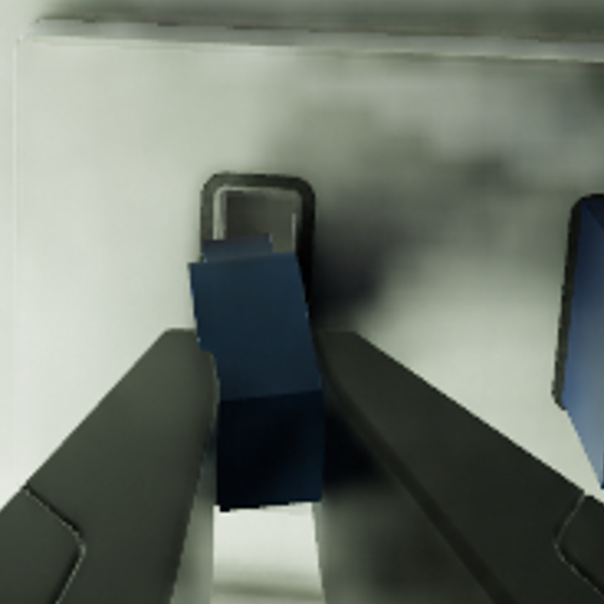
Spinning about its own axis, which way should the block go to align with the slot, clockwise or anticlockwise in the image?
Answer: It should go clockwise.

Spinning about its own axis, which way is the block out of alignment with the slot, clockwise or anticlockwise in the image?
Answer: It's out anticlockwise.

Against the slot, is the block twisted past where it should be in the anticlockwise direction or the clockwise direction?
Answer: anticlockwise

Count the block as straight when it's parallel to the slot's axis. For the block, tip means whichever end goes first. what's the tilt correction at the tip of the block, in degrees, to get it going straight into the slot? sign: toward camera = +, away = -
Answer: +2°

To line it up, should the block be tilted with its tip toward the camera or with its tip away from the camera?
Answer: Tilt it 2° with its tip toward the camera.

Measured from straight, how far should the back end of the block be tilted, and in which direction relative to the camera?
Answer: 2°, away from the camera

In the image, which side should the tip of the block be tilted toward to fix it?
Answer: Right

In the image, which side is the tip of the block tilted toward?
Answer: Left

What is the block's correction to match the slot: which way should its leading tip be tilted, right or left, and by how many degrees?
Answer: Right, 7 degrees

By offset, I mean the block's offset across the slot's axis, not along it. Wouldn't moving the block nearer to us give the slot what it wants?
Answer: Yes

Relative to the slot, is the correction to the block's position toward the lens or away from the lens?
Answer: Toward the lens

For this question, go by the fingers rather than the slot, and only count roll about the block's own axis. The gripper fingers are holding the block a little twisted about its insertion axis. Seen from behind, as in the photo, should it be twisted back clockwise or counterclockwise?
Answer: Clockwise

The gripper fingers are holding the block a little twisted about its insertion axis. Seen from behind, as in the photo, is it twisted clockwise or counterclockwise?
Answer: Counterclockwise

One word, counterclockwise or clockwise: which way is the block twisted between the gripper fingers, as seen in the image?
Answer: counterclockwise
